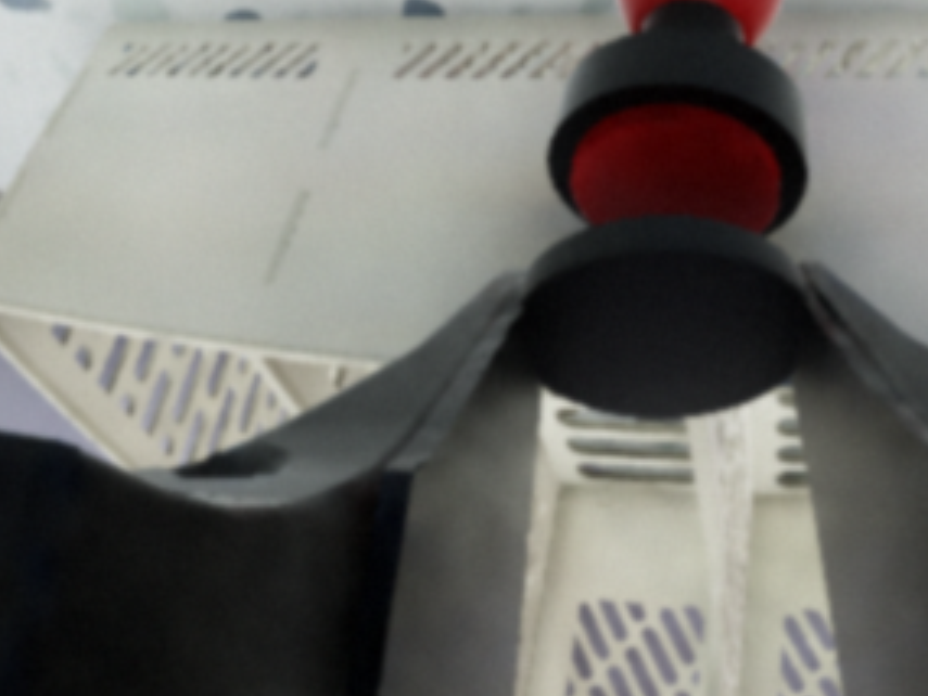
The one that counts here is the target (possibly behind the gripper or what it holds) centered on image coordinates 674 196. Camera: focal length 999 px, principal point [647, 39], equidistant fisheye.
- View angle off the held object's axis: 54°
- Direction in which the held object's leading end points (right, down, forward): [-0.01, -0.62, 0.79]
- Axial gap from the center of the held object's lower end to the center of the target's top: 17.5 mm
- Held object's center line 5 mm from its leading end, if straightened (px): [659, 338]
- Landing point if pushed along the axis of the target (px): [674, 209]
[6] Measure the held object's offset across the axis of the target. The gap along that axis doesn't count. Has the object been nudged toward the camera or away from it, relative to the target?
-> Away from it
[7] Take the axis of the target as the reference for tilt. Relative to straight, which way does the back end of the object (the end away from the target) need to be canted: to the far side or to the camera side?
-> Far side
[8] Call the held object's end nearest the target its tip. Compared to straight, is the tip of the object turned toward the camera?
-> No
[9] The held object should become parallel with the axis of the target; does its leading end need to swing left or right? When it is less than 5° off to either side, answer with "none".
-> Right
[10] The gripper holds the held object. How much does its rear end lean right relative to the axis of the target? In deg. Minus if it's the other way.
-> 6
